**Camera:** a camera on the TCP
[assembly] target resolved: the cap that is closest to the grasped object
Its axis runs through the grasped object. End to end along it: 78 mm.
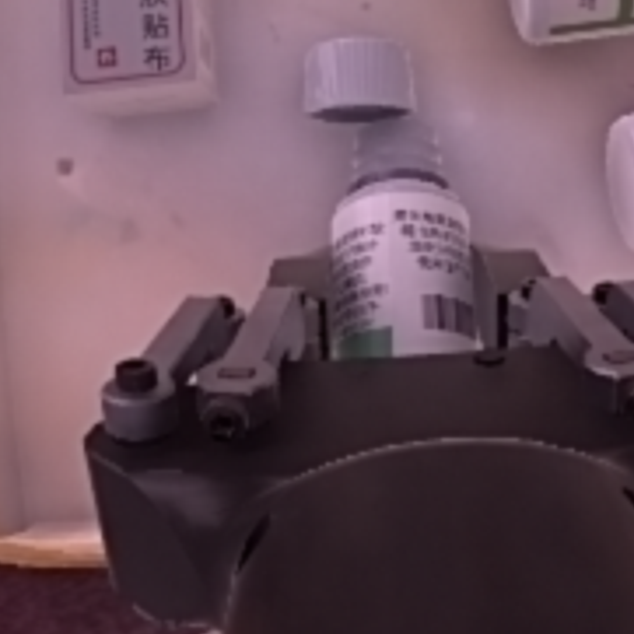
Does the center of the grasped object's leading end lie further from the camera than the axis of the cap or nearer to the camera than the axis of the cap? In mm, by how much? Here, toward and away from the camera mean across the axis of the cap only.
Hard to tell from this view: somewhere between 2.0 mm further and 24.0 mm further. A closer look or another angle would help.
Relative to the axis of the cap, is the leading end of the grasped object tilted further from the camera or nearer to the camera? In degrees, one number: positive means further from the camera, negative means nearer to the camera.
+24
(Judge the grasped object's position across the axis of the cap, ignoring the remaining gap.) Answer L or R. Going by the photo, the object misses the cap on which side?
R
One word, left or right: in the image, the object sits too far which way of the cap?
right
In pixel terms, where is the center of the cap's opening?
(359, 114)
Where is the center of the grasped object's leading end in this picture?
(395, 140)
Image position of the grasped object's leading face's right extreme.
(437, 138)
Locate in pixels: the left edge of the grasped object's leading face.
(354, 141)
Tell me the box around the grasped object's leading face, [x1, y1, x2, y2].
[354, 117, 437, 160]
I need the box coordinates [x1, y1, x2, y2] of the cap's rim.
[309, 105, 409, 122]
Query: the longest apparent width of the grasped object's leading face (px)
83
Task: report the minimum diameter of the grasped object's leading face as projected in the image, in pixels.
44
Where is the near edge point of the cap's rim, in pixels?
(358, 105)
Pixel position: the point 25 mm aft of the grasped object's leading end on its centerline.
(400, 226)
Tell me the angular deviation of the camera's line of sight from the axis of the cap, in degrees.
80
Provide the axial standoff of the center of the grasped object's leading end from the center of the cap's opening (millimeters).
6.1
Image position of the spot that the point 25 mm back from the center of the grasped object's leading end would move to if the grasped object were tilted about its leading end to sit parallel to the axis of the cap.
(399, 236)
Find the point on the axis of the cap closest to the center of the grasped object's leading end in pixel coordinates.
(360, 138)
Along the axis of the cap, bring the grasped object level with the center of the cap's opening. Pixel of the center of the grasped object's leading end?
(394, 116)
